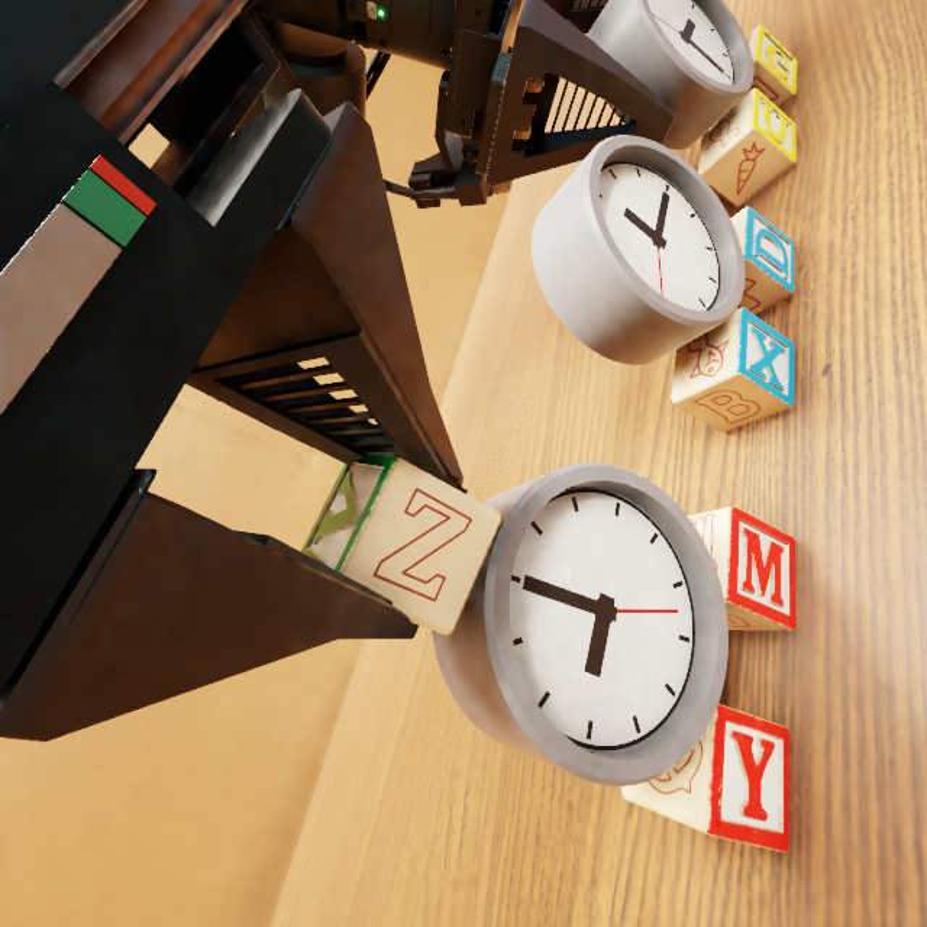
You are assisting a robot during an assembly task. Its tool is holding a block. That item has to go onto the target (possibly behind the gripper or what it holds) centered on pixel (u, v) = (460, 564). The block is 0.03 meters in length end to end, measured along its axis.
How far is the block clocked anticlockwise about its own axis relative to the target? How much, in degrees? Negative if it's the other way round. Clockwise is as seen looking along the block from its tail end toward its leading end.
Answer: -15
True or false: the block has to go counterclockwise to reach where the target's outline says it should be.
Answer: True.
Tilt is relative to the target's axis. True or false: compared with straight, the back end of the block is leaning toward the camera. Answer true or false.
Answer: true
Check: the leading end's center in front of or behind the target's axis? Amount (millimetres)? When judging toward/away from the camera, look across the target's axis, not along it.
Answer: 1 mm in front
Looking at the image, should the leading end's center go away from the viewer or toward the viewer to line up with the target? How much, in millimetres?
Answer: 1 mm away
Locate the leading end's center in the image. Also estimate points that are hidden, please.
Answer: x=448, y=561
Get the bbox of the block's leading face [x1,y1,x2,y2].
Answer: [398, 500, 505, 639]
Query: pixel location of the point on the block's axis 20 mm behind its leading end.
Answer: x=379, y=529
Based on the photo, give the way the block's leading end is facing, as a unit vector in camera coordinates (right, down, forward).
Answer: [0.76, 0.45, 0.47]
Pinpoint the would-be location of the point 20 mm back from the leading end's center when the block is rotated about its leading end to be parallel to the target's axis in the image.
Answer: x=373, y=532
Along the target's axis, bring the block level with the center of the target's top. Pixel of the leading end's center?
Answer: x=461, y=566
